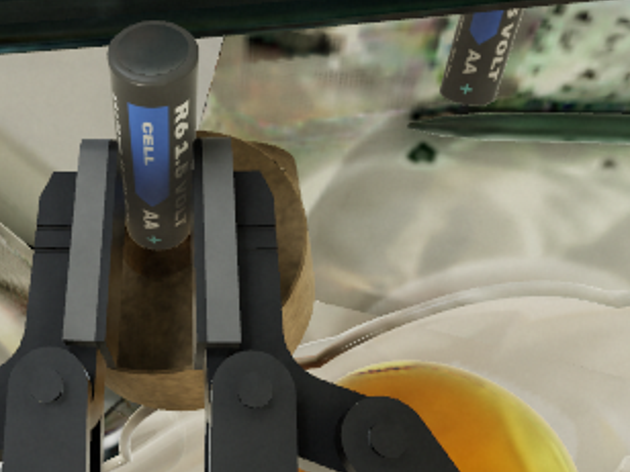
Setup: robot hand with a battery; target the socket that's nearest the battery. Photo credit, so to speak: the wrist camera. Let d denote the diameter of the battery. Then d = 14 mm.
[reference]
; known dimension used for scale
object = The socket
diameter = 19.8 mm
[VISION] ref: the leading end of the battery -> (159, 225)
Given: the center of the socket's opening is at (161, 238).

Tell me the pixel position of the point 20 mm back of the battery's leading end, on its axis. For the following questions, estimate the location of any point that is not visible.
(157, 168)
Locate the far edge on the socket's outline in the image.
(146, 206)
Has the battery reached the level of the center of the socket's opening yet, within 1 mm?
No
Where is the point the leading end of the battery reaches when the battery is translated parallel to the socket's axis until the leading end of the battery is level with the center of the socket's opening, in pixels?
(169, 246)
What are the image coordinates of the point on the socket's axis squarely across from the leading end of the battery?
(151, 217)
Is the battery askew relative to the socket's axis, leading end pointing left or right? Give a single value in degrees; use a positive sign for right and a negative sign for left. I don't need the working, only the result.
-12
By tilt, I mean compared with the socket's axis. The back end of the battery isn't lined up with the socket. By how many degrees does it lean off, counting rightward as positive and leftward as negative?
+12°
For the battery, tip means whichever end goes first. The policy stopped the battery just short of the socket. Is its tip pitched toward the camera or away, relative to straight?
Its tip is pitched away from the camera.
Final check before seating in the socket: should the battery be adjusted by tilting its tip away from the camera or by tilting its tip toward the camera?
It should be adjusted by tilting its tip 5° toward the camera.
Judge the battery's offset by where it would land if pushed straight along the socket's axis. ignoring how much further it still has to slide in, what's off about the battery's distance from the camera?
it's too close
